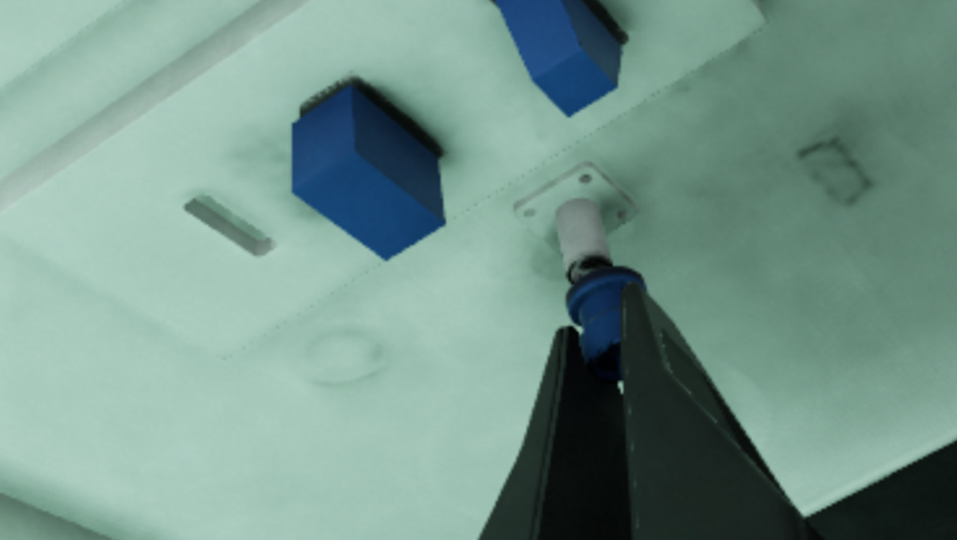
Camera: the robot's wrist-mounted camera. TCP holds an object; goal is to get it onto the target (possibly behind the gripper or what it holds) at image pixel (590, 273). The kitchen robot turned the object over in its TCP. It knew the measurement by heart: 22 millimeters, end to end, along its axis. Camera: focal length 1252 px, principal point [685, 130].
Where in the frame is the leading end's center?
[604, 290]
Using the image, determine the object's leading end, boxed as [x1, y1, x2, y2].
[564, 264, 643, 316]
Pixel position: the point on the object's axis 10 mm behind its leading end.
[618, 336]
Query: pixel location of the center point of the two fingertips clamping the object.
[620, 325]
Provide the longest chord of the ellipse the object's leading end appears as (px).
82 px
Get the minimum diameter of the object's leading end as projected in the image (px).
48 px
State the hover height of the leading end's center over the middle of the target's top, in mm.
3.2 mm
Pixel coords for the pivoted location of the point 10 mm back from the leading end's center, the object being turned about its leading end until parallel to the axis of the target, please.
[614, 335]
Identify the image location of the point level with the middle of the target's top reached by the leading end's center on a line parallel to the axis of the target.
[601, 277]
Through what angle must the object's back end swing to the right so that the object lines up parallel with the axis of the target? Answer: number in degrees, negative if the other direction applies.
-3.3
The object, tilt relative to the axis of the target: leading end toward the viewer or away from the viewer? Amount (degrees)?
Toward, 3.9°
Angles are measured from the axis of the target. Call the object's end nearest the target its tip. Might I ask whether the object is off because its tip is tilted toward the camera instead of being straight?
Yes
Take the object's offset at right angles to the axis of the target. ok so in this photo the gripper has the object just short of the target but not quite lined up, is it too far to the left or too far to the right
too far to the right
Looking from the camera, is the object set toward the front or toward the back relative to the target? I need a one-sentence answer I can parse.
It is set toward the back.
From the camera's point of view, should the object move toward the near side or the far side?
Toward the near side.
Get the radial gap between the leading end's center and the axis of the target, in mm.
2.3 mm
